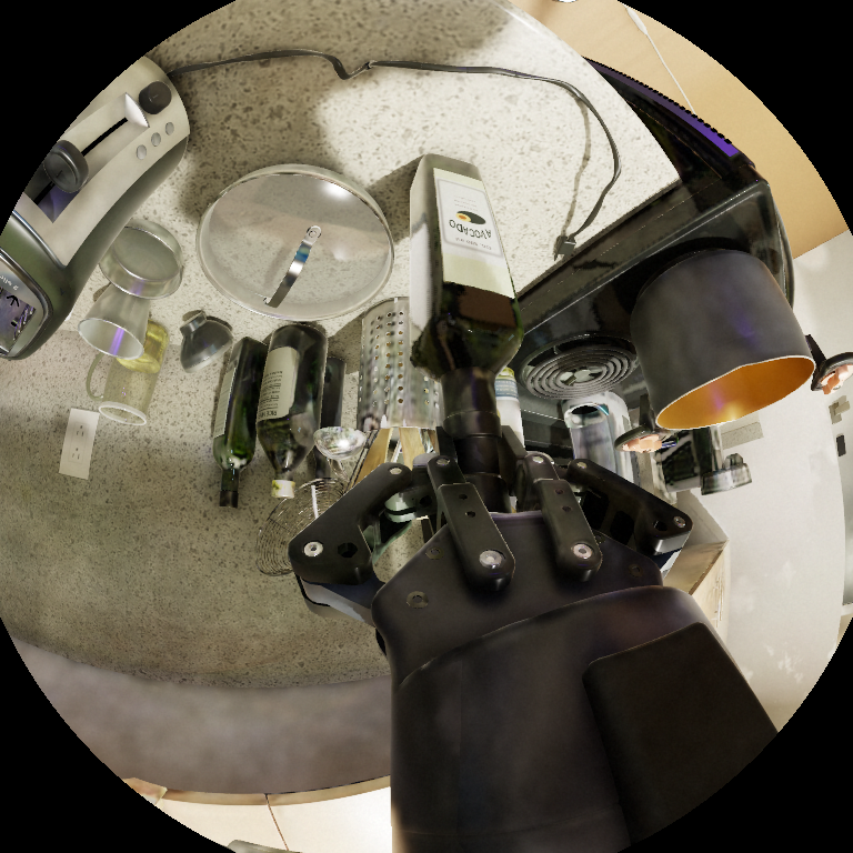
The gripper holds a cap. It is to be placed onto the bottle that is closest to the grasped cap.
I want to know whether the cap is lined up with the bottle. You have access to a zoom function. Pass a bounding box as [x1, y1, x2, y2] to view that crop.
[410, 430, 530, 550]
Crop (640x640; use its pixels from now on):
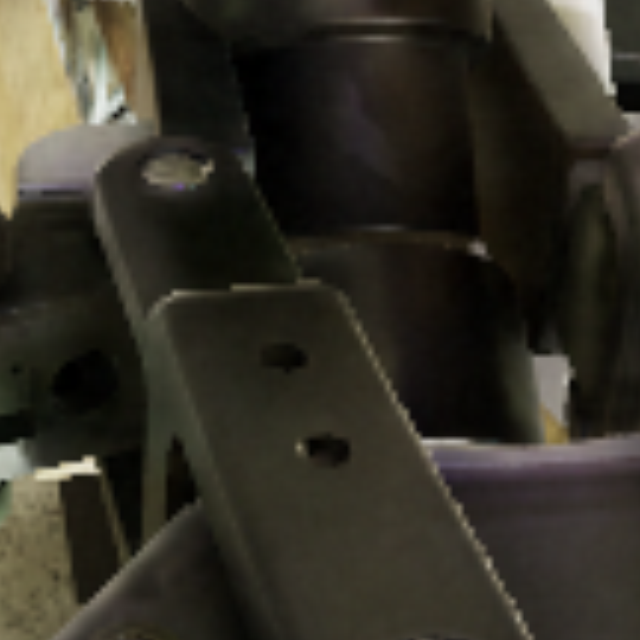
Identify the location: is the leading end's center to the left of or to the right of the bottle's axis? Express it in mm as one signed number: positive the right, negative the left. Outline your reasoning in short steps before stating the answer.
Leading end at (361,312), bottle at (349,253)
Gap along the axis ≈ 5.7 mm
Pushed straight on, it lands at (357,252)
Its miss has a component of 7.8 px to the right
Scale that way ≈ 10.73 px/mm
Offset = 7.8 / 10.73 = 0.7 mm
Answer: 0.7
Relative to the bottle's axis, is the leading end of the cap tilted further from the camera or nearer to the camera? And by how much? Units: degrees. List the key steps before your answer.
If it were straight, the cap would be seen about 83° from end-on
It's seen about 65° from end-on
Its back end leans 83 - 65 = 18° nearer to the camera, so its leading end points further from the camera
Answer: Further, 18°
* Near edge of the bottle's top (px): (347,232)
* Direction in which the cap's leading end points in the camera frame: [-0.02, -0.80, 0.60]
